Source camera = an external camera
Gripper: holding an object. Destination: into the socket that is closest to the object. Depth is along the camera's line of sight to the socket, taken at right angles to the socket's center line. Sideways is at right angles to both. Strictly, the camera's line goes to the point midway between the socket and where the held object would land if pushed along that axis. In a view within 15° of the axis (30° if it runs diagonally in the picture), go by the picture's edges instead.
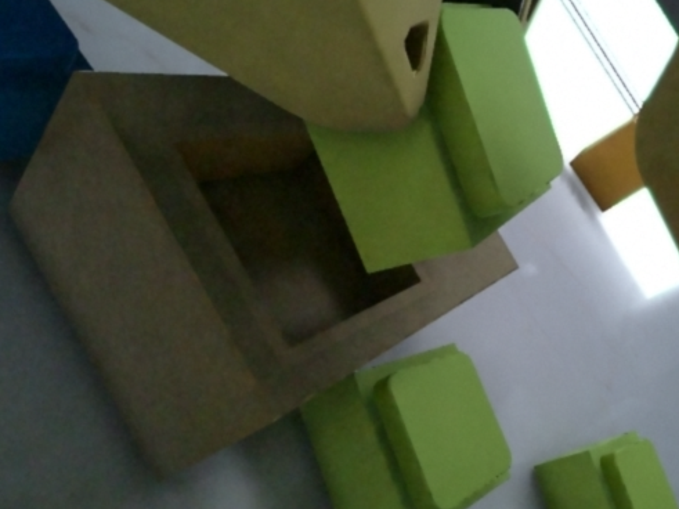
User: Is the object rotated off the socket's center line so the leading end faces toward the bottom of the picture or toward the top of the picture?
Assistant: up
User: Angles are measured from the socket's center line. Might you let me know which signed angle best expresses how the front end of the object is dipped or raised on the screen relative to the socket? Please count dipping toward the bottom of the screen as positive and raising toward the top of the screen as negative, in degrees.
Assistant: -15°
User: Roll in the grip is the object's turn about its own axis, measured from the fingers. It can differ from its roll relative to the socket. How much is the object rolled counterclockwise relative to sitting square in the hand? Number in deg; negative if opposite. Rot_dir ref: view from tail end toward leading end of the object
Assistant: -8
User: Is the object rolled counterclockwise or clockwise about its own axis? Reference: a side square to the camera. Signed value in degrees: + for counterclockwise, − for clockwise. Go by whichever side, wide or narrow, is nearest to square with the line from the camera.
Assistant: -1
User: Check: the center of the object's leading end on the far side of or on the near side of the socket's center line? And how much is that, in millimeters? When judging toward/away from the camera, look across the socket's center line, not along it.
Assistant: 12.5 mm to the far side
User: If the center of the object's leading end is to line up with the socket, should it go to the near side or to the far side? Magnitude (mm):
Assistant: 12.5 mm to the near side
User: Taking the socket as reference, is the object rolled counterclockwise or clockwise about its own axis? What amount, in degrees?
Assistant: 7 deg counterclockwise
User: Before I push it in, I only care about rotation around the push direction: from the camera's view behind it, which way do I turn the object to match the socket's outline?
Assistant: Clockwise
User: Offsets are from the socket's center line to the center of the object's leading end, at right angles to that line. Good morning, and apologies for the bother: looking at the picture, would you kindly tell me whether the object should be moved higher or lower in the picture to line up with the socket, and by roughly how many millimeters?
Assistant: Lower, by 1.0 mm
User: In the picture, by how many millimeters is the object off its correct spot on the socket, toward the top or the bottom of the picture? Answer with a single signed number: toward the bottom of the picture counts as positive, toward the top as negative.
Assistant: -1.0 mm
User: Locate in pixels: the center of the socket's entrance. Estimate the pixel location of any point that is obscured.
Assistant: (315, 222)
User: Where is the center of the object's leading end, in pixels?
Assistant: (387, 151)
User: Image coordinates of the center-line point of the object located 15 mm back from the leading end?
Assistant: (461, 121)
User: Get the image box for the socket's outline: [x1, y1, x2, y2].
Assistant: [172, 129, 421, 347]
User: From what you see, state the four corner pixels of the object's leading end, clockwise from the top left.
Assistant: (278, 62), (403, 50), (463, 213), (366, 274)
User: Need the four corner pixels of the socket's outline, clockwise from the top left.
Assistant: (172, 142), (334, 129), (421, 281), (289, 347)
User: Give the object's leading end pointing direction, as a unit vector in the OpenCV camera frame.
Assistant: [-0.81, 0.17, 0.56]
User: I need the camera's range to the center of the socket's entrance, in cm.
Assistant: 9.2 cm
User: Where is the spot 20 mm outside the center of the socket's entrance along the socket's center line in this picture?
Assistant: (395, 153)
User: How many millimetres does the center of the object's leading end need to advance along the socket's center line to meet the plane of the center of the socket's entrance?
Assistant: 11.1 mm
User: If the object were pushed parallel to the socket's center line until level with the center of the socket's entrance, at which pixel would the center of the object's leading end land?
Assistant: (347, 185)
